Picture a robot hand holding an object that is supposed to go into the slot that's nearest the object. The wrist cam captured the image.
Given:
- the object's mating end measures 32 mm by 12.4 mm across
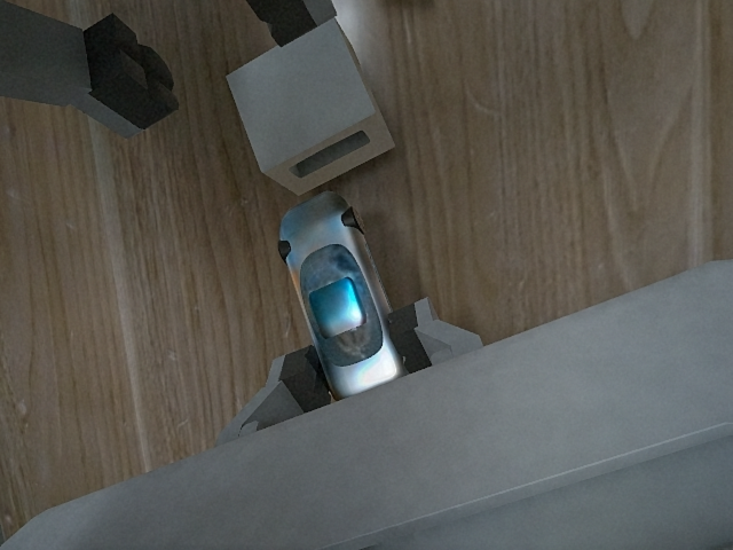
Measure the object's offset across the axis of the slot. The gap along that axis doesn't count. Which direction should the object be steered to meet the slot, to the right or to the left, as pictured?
It should be steered to the right.
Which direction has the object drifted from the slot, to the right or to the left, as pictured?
It has drifted to the left.
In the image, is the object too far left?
Yes
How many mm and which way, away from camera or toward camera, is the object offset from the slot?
3 mm toward the camera.
